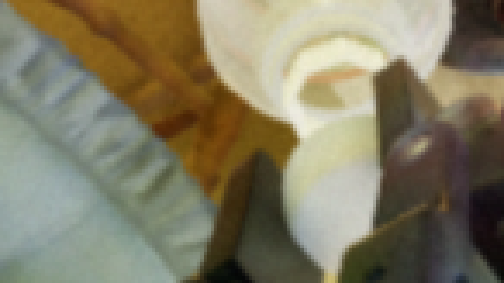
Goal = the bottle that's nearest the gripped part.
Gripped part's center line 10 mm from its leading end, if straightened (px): (366, 216)
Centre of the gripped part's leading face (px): (360, 179)
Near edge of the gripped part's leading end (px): (349, 115)
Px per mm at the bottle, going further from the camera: 4.2
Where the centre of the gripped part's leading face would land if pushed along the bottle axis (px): (350, 118)
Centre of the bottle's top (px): (342, 104)
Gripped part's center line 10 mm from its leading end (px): (367, 216)
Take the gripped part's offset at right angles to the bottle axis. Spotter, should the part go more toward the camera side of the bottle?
Yes
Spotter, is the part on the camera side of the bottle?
No
